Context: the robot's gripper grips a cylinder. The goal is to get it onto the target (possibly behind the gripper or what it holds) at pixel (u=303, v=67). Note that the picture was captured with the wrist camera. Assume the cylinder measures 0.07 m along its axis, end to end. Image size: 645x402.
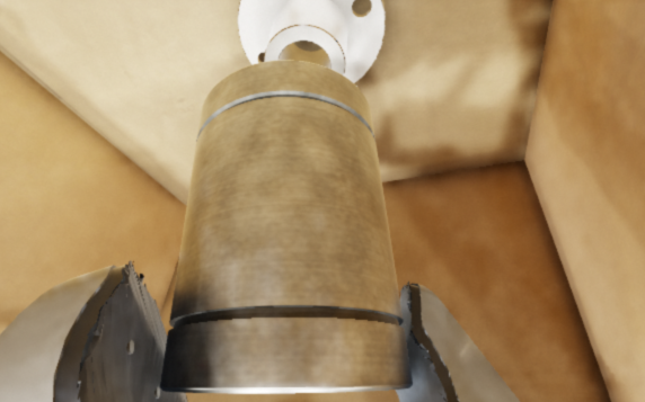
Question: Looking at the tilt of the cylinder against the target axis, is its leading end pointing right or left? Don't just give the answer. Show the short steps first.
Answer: Leading end at (286, 131)
50 mm back along its center line: (286, 294)
If it were straight, that would be at (257, 285)
The difference has a component of 31.2 px right
At about 4.28 px/mm, that's 31.2 / 4.28 = 7.3 mm
Its rear end leans asin(7.3 / 50) = 8° that way, so its leading end points left
Answer: left

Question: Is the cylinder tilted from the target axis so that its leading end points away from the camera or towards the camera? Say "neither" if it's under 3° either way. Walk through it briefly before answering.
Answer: If it were straight, the cylinder would be seen about 43° from end-on
It's seen about 49° from end-on
Its rear end leans 49 - 43 = 6° away from the camera, so its leading end points towards the camera
Answer: towards

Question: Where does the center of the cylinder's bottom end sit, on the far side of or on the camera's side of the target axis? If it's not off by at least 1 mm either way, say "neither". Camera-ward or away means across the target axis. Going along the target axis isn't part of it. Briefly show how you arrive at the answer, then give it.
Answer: Leading end at (286, 131), target at (303, 67)
Gap along the axis ≈ 29.0 mm
Pushed straight on, it lands at (297, 74)
Its miss has a component of 8.6 px away from the camera
Scale that way ≈ 2.61 px/mm
Offset = 8.6 / 2.61 = 3.3 mm
Answer: far side
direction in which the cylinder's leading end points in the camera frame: [-0.01, -0.90, 0.43]
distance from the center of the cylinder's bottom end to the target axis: 3.8 mm
